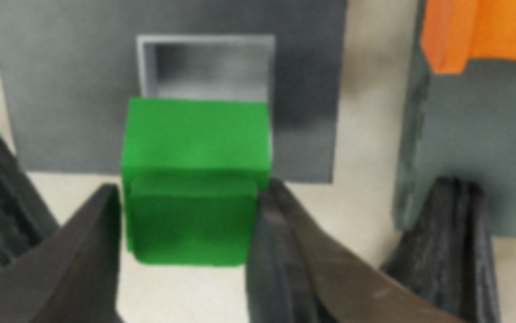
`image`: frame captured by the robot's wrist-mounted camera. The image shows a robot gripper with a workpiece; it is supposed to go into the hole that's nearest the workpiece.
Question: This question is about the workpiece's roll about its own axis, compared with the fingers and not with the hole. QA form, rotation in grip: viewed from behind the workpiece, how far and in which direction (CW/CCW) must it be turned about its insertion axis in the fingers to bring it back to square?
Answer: 3° CCW

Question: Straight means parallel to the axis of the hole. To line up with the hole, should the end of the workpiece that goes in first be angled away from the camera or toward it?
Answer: away

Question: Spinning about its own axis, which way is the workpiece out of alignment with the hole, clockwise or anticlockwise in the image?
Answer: It's out clockwise.

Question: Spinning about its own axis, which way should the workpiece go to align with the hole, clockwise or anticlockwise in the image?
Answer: It should go anticlockwise.

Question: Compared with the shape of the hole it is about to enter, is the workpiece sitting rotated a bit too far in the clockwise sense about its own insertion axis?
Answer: Yes

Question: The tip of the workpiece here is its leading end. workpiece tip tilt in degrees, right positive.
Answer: -10

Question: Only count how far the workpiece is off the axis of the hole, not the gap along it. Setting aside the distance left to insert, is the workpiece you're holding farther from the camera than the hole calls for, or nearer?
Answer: Farther

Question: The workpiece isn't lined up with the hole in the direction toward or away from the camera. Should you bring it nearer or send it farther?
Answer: Nearer

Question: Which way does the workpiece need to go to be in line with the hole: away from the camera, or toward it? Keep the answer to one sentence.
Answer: It needs to go toward the camera.
